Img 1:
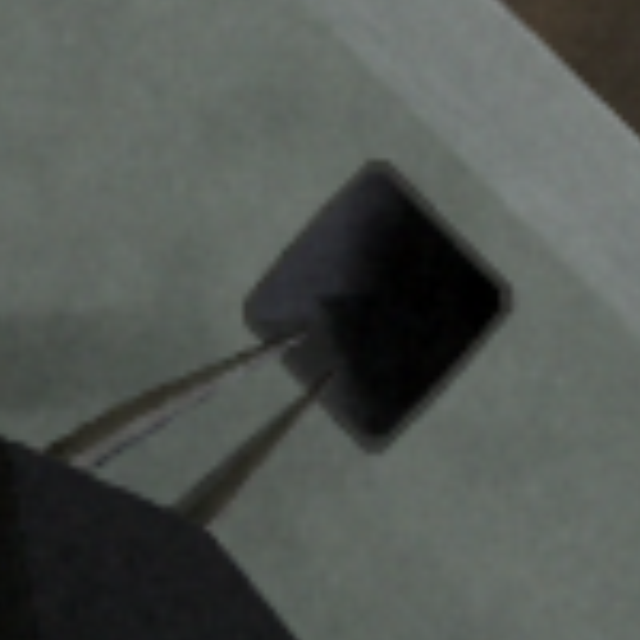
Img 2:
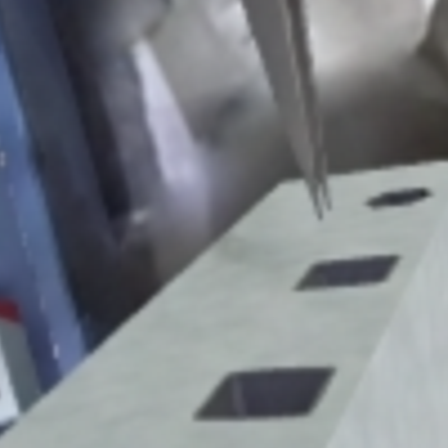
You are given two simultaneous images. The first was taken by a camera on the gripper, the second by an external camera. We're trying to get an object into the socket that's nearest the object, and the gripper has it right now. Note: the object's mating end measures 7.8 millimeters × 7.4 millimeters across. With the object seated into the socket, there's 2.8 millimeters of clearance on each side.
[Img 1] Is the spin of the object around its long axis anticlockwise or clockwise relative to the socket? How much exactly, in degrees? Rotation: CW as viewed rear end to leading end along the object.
clockwise, 12.7°
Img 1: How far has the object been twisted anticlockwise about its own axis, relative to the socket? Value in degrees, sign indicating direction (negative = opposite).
-12.7
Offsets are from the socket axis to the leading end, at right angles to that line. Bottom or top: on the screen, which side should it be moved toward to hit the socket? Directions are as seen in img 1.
top
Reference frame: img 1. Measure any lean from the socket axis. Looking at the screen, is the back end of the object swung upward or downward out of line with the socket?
downward
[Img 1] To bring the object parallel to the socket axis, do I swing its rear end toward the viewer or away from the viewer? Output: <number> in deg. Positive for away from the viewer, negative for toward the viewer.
6.3
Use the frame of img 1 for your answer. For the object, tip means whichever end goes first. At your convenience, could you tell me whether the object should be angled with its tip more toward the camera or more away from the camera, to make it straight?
Toward
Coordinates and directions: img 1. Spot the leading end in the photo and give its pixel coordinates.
(322, 349)
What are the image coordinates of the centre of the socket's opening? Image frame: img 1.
(375, 305)
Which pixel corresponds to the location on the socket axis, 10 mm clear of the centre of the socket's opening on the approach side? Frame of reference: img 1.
(318, 310)
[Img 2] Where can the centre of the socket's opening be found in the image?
(348, 272)
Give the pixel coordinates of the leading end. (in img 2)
(325, 215)
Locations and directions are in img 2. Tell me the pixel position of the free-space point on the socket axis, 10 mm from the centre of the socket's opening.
(338, 209)
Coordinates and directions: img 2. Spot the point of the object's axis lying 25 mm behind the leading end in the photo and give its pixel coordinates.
(285, 50)
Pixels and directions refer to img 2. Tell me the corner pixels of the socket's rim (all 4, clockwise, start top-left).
(317, 262), (398, 254), (382, 282), (295, 290)
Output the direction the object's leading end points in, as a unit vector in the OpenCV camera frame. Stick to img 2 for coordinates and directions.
[0.27, 0.80, 0.54]
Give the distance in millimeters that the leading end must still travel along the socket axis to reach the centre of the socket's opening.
9.8 mm
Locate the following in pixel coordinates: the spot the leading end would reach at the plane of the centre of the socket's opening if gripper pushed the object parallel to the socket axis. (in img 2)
(335, 276)
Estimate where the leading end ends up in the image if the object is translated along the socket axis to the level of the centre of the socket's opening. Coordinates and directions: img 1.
(378, 342)
